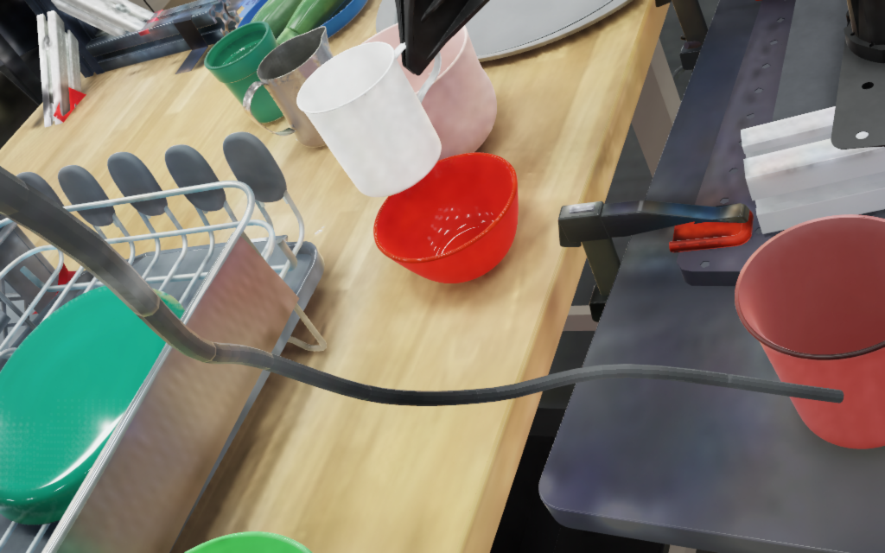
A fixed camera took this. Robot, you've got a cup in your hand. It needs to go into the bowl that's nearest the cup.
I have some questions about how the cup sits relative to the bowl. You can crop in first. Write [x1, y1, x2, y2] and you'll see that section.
[270, 30, 560, 320]
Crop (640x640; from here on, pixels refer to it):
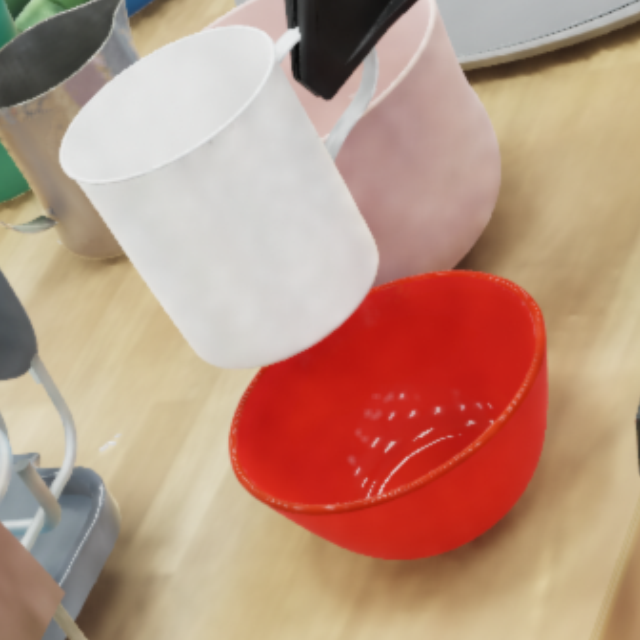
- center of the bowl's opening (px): (384, 385)
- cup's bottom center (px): (288, 301)
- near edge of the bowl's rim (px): (436, 471)
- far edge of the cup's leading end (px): (263, 258)
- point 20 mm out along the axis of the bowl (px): (357, 339)
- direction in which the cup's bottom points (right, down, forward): [0.43, 0.67, 0.60]
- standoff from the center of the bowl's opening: 27.4 mm
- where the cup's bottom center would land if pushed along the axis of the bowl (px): (324, 363)
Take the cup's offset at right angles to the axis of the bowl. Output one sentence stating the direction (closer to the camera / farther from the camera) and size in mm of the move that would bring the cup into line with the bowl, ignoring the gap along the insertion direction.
Move it 28.6 mm closer to the camera.
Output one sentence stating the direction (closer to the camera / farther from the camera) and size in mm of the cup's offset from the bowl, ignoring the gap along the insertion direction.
The cup is 28.6 mm farther from the camera.
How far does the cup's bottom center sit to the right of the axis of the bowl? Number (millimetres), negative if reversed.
-13.0
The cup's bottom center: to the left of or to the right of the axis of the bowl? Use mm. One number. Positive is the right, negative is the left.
-13.0
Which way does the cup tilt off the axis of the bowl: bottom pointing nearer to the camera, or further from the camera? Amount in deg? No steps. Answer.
1° nearer
